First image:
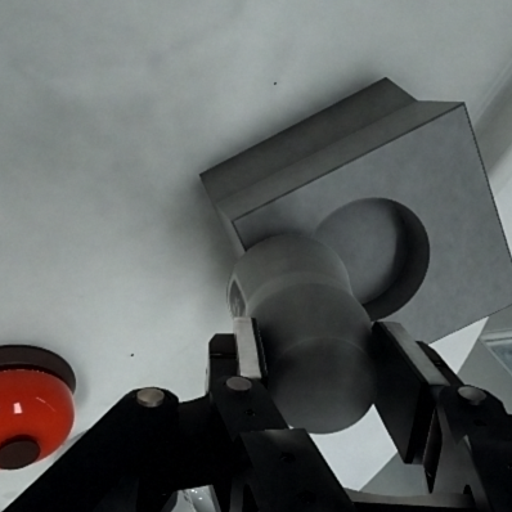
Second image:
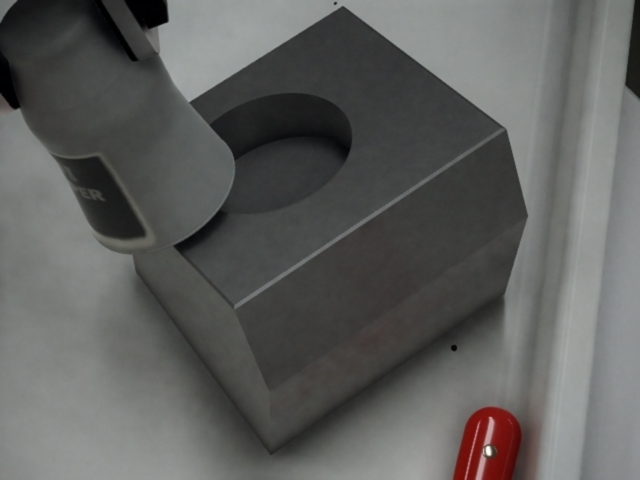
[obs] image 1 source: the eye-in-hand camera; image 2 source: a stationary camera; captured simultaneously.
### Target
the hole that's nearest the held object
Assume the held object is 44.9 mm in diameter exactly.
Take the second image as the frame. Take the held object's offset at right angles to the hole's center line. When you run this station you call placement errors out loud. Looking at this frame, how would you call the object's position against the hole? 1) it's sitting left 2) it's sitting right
1

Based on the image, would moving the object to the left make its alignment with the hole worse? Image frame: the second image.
Yes

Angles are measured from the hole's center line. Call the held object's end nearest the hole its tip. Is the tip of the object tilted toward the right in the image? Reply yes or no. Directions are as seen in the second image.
yes

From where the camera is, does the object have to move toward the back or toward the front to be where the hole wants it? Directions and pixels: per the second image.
back

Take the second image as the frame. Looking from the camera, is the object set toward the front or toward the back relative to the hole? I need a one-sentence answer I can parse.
It is set toward the front.
